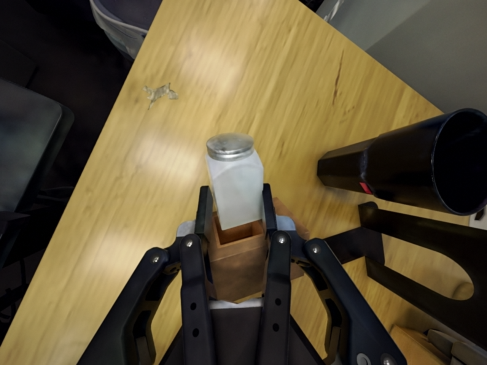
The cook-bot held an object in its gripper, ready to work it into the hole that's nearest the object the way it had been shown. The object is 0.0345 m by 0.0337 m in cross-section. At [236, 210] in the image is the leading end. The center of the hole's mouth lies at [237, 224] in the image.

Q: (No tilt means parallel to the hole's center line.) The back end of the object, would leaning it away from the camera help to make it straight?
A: Yes
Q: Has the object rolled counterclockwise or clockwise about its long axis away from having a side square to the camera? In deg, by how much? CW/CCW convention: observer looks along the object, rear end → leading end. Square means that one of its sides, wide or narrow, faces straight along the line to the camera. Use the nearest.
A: 13 deg counterclockwise
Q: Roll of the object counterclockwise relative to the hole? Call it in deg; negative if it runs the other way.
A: 1
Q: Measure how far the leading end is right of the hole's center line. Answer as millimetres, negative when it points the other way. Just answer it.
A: 1
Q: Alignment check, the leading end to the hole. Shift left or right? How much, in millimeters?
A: 1 mm left
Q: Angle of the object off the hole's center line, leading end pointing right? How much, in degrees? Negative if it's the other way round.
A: -1
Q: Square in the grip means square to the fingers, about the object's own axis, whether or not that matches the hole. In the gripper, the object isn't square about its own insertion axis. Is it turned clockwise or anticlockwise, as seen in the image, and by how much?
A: anticlockwise, 17°
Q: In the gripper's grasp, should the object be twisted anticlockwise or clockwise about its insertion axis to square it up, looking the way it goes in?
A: Clockwise
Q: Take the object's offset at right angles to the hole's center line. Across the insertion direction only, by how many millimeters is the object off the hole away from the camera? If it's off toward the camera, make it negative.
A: +7 mm
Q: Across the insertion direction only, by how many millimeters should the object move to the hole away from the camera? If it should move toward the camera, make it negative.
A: -7 mm
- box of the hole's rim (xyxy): [213, 208, 264, 245]
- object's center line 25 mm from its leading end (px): [234, 188]
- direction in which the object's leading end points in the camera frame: [0.05, 0.81, 0.59]
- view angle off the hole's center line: 49 deg
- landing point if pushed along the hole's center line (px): [237, 218]
